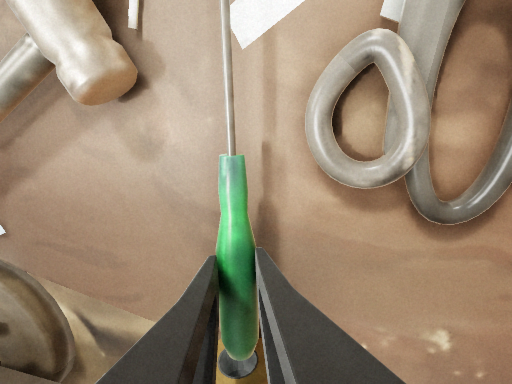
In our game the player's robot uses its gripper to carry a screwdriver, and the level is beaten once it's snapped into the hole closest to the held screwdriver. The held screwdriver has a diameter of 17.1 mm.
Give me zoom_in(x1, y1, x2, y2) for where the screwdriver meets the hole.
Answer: zoom_in(150, 194, 340, 384)
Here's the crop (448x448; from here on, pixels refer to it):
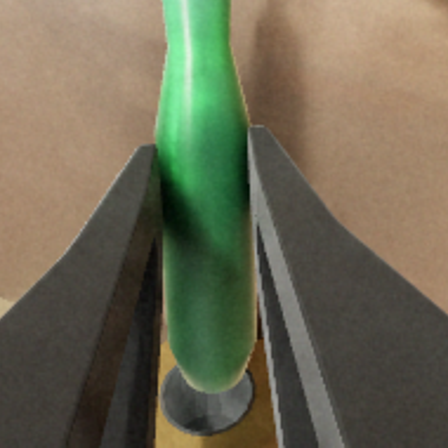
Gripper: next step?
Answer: Shift the screwdriver 1.5 mm to the left and 2.5 mm away from the viewer. Then push it straight in.
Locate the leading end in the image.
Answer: (214, 369)
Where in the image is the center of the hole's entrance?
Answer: (207, 391)
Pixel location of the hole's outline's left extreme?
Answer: (163, 396)
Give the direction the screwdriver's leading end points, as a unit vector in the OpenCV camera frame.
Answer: [0.02, 0.96, 0.28]
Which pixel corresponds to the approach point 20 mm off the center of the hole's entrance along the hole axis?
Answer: (203, 310)
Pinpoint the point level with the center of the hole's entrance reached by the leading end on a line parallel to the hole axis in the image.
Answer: (215, 401)
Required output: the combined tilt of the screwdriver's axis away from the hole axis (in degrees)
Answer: 0°
